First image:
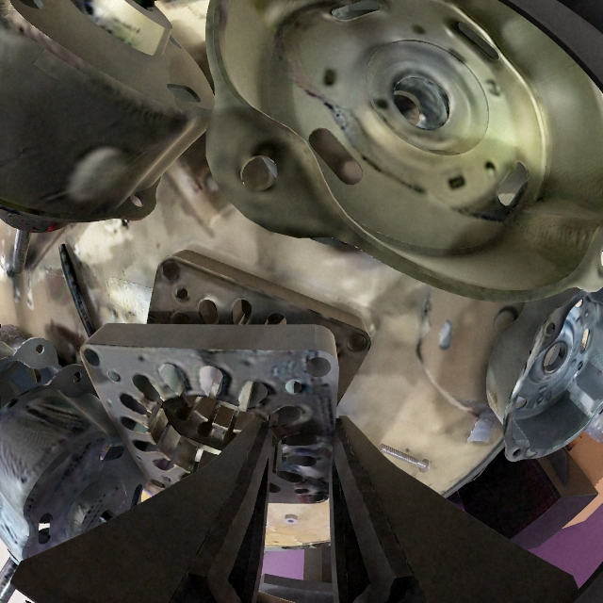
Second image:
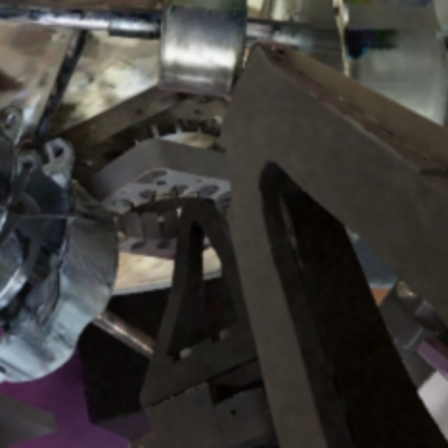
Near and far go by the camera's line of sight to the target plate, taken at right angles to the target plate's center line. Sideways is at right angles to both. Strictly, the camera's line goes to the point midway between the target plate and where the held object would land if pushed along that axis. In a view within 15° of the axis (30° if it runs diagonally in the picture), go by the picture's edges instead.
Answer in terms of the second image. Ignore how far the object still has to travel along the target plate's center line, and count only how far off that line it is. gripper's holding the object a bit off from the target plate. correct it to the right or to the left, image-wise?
to the right
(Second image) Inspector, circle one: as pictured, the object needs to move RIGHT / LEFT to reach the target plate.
Right
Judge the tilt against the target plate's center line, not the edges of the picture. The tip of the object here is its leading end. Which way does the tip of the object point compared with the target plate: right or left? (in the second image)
Right
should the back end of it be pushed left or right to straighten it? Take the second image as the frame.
right
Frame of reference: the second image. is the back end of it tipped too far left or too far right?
left
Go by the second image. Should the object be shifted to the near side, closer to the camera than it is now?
Yes
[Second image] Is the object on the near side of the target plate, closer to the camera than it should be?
No
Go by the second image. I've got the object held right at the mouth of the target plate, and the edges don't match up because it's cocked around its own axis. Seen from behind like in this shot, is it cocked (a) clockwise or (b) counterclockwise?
b
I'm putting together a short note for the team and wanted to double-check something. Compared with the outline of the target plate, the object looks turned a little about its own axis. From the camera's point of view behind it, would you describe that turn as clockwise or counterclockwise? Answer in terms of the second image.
Counterclockwise
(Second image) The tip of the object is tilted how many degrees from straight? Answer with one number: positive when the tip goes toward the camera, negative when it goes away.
+5°
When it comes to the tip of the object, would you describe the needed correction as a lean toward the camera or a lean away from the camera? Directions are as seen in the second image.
Away
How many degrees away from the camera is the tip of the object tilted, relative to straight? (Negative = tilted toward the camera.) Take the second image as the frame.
-5°
